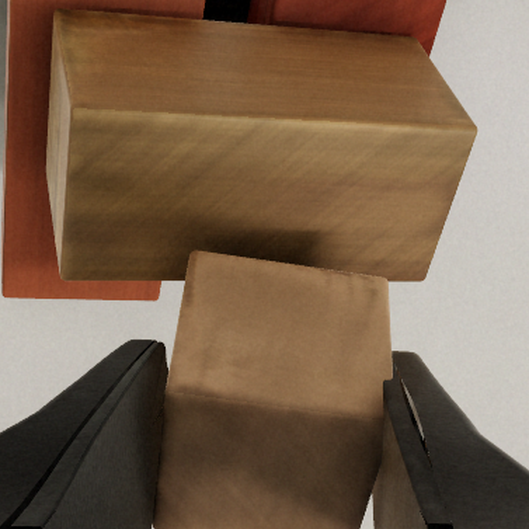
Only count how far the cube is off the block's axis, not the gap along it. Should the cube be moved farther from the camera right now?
No
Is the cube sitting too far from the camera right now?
Yes
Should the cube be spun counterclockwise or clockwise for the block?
Clockwise
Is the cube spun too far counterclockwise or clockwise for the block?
Counterclockwise
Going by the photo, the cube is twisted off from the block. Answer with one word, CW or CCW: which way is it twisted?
CCW
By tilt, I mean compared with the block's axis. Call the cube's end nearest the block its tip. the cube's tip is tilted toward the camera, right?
no
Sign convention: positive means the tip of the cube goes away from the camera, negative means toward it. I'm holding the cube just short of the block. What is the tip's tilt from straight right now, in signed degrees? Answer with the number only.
4.6
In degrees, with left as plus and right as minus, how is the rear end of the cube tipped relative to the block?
+14.8°
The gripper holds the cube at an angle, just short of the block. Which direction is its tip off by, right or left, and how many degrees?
Right, 14.8 degrees
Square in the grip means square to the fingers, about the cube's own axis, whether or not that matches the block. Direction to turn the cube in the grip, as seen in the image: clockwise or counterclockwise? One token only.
counterclockwise
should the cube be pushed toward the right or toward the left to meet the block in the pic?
toward the right
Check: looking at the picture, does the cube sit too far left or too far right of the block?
Too far left
